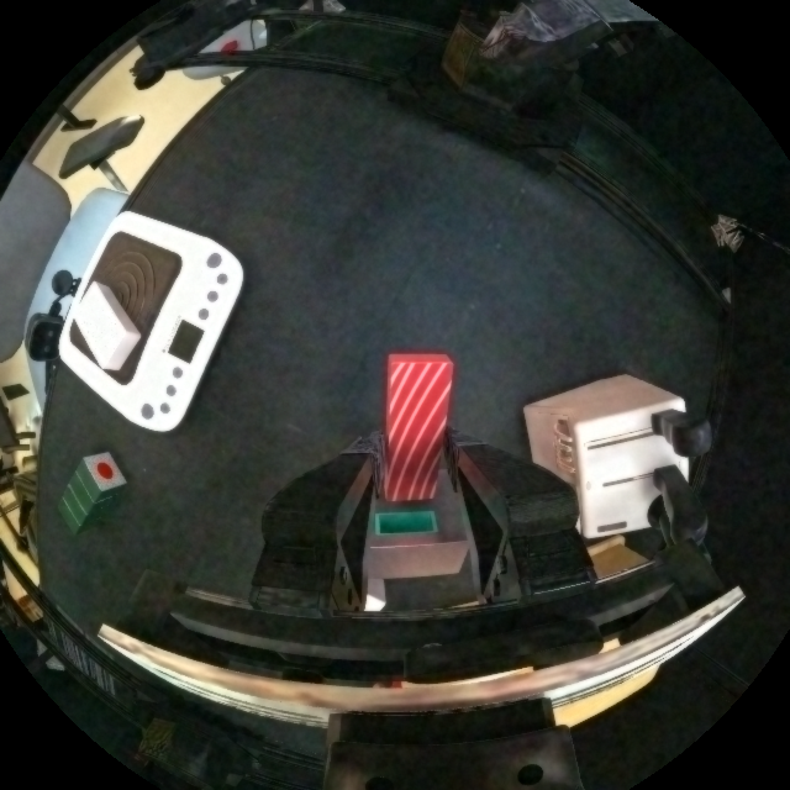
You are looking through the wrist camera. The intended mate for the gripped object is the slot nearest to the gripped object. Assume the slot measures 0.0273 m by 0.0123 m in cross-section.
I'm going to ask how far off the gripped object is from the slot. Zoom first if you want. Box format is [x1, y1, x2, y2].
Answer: [300, 310, 580, 590]
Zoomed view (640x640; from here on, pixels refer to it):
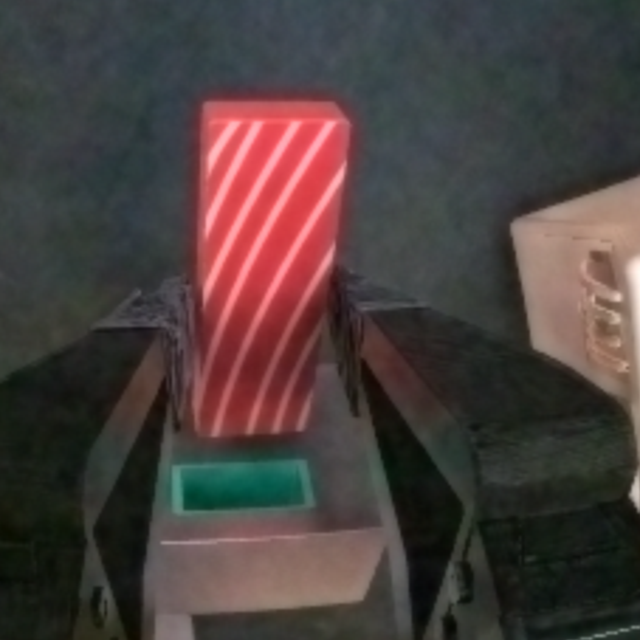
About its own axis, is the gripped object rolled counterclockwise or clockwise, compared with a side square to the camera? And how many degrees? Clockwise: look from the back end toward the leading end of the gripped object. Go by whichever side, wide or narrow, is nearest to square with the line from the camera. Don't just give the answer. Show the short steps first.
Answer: Across its leading end, its midline runs from (194, 423) to (302, 416)
Square to the camera, that would run from (194, 414) to (303, 424)
So it's rolled about 12° counterclockwise
Final answer: 12° counterclockwise
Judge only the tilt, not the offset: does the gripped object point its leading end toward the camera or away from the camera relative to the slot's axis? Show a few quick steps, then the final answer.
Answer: If it were straight, the gripped object would be seen about 42° from end-on
It's seen about 45° from end-on
Its back end leans 45 - 42 = 3° away from the camera, so its leading end points toward the camera
Final answer: Toward
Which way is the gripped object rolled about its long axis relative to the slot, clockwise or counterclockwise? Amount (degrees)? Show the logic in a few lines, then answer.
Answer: Across its leading end, its midline runs from (194, 423) to (302, 416)
Matched to the slot, that would run from (194, 421) to (303, 417)
So it's rolled about 2° counterclockwise
Final answer: 2° counterclockwise
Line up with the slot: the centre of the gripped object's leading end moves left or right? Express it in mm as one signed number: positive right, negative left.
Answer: -0.2
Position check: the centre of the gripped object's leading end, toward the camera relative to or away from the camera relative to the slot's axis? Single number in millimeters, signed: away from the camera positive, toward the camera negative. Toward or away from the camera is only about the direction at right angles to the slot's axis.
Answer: 13.1
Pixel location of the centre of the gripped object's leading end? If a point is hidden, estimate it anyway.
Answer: (249, 420)
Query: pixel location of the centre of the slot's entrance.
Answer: (242, 486)
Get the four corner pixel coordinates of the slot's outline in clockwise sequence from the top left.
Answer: (180, 467), (297, 462), (305, 504), (182, 511)
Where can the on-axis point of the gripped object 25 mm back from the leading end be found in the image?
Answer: (257, 336)
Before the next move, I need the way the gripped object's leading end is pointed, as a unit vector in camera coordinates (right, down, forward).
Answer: [-0.04, 0.89, 0.46]
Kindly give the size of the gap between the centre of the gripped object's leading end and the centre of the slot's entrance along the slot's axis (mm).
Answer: 8.7
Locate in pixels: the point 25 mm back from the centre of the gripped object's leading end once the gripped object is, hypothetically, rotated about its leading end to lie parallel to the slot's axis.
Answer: (256, 341)
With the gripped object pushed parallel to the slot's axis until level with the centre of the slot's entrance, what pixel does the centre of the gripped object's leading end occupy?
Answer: (247, 443)
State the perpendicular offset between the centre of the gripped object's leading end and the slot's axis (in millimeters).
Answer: 13.1
